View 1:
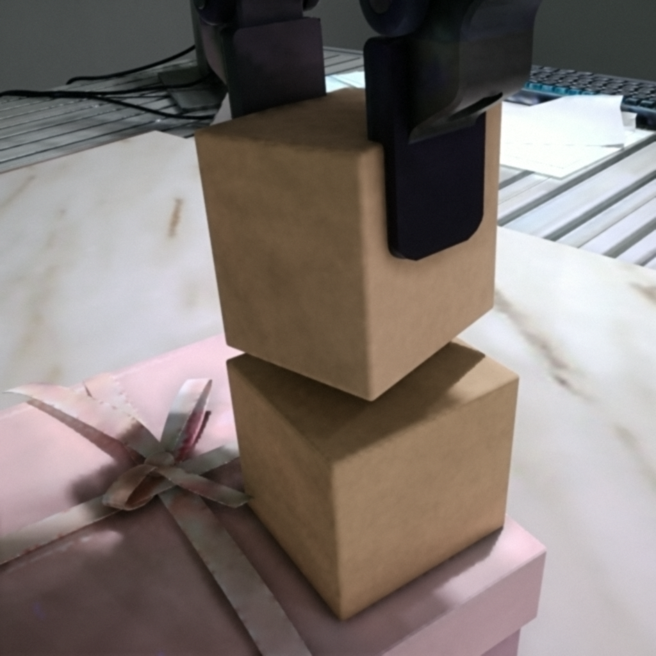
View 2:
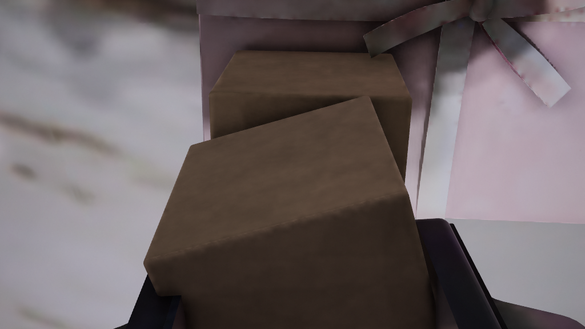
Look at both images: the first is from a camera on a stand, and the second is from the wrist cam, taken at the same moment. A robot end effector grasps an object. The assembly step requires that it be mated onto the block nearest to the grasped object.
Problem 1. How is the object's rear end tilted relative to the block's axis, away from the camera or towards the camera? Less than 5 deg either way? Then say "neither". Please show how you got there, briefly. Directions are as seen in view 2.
If it were straight, the object would be seen about 27° from end-on
It's seen about 28° from end-on
Its rear end leans 28 - 27 = 1° away from the camera, so its leading end points towards the camera
So: neither
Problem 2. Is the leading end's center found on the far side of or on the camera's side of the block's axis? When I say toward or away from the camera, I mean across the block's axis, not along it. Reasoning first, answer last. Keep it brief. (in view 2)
View 2: leading end at [307, 212], block at [307, 195]
View 1: leading end at [362, 327], block at [367, 366]
Let g be the gap along the axis, d the offset away from view 2's camera, and s the offset to the right in view 2
s ≈ 0.3 mm
In view 2 it looks 4.0 mm out along the axis: 0.43 g + 0.9 d = 4.0
In view 1 it looks 9.1 mm out along the axis: 0.83 g + 0.3 d + 0.47 s = 9.1
Solving: g = 11.1 mm, d = -0.9 mm
So: camera's side
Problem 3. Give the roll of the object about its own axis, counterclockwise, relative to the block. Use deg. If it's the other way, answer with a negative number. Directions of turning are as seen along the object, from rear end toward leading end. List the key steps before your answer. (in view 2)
Across its leading end, its midline runs from [224, 234] to [393, 190]
Matched to the block, that would run from [219, 211] to [395, 213]
So it's rolled about 17° counterclockwise
So: 17
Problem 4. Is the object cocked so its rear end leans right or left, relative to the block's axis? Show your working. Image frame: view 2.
Leading end at [307, 212]
30 mm back along its center line: [311, 287]
If it were straight, that would be at [303, 284]
The difference has a component of 8.7 px right
At about 5.26 px/mm, that's 8.7 / 5.26 = 1.7 mm
Its rear end leans asin(1.7 / 30) = 3° that way, so its leading end points left
So: right
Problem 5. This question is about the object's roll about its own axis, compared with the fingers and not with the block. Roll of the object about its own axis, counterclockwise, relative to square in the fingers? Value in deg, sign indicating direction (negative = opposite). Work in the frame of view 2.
13
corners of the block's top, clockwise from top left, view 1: [222, 358], [393, 295], [523, 374], [331, 466]
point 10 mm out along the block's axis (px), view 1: [366, 330]
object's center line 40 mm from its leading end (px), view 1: [353, 155]
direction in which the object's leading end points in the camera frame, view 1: [0.07, 0.88, 0.46]
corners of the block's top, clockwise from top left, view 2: [206, 91], [414, 97], [396, 288], [214, 280]
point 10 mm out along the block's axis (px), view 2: [306, 213]
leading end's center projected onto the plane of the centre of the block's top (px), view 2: [308, 192]
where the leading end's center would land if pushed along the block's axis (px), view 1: [364, 366]
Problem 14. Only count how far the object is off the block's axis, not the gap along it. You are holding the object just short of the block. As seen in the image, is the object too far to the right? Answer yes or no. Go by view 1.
No
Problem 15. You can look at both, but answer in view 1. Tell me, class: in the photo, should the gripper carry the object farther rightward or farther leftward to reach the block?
It should carry it farther rightward.
